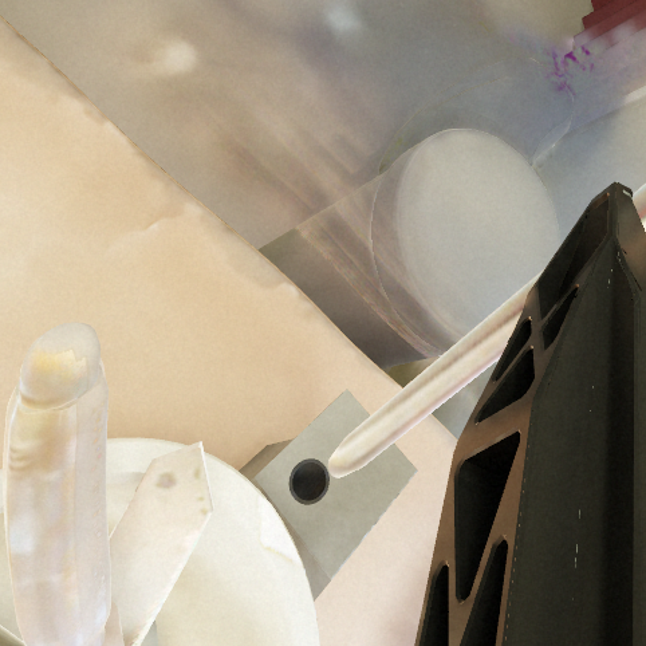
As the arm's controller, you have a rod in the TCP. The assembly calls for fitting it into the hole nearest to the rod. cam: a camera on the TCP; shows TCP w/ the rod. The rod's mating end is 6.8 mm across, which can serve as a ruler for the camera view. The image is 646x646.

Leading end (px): [338, 464]
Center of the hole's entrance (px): [309, 481]
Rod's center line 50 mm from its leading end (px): [464, 361]
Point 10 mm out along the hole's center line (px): [324, 460]
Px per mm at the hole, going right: 3.9
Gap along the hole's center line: 0.0319 m
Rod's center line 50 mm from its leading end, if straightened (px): [436, 329]
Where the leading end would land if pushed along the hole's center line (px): [287, 535]
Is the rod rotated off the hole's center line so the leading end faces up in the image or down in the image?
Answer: Up
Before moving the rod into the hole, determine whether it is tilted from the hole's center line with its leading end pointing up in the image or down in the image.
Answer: Up
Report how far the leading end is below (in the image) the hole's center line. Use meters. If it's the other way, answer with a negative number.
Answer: 0.0120
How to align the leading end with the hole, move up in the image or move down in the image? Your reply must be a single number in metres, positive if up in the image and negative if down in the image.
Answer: 0.0120
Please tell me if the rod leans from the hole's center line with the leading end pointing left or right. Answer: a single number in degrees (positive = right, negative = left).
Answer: -8
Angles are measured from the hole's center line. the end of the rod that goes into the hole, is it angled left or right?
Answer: left
